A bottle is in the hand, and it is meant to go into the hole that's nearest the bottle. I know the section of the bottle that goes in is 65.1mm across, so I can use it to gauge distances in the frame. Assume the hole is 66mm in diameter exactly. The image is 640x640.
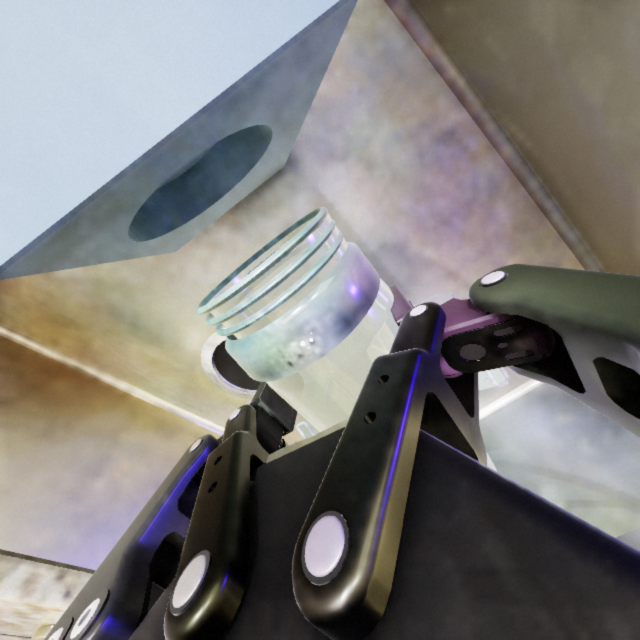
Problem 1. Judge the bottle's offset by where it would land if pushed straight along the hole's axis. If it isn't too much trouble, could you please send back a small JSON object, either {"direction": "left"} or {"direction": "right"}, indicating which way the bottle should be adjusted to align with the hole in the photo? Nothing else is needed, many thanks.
{"direction": "right"}
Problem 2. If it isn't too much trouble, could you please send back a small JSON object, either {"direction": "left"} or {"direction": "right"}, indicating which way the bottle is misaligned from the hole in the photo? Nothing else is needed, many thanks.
{"direction": "left"}
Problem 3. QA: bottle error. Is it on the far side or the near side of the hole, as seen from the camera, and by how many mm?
Near side, 14.0 mm
